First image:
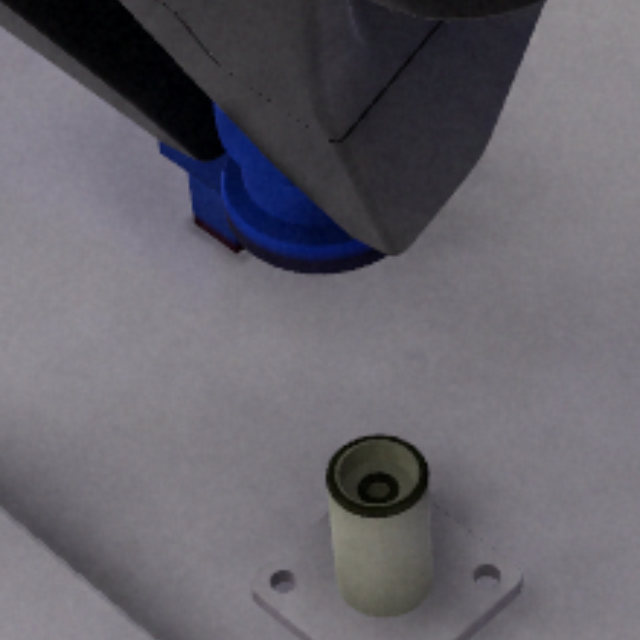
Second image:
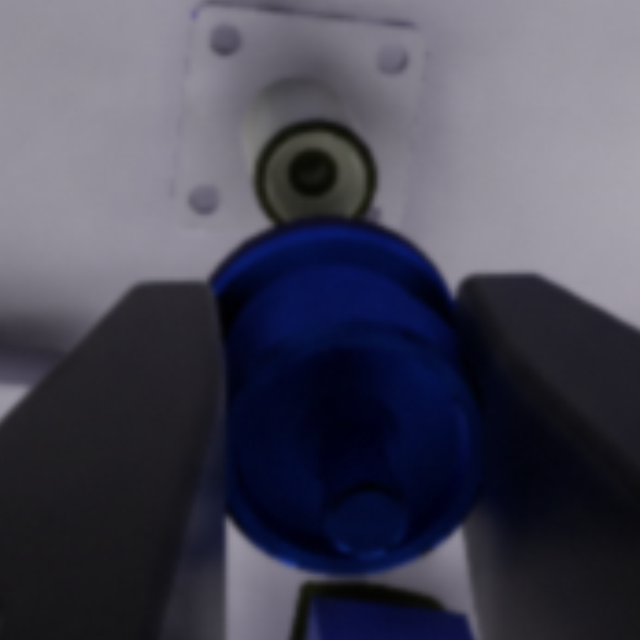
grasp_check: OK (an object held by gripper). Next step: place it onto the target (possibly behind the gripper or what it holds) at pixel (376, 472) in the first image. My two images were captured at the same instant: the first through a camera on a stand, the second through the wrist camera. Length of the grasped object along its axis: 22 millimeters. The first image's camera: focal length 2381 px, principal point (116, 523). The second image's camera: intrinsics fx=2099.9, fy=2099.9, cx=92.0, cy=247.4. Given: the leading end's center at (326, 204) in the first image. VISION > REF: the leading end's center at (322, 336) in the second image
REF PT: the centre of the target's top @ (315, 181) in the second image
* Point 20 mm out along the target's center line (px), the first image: (364, 308)
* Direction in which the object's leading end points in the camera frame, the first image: [0.16, 0.56, 0.81]
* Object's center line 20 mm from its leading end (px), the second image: (363, 499)
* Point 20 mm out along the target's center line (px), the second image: (345, 268)
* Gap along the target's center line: 30.4 mm
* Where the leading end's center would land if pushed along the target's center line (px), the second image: (282, 191)
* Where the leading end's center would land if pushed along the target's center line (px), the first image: (350, 465)

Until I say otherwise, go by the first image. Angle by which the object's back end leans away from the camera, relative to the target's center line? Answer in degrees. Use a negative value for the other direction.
-2

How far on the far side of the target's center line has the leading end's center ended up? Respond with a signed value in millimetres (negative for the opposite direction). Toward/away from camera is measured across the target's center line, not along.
1.0

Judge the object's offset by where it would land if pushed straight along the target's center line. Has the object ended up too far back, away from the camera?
Yes
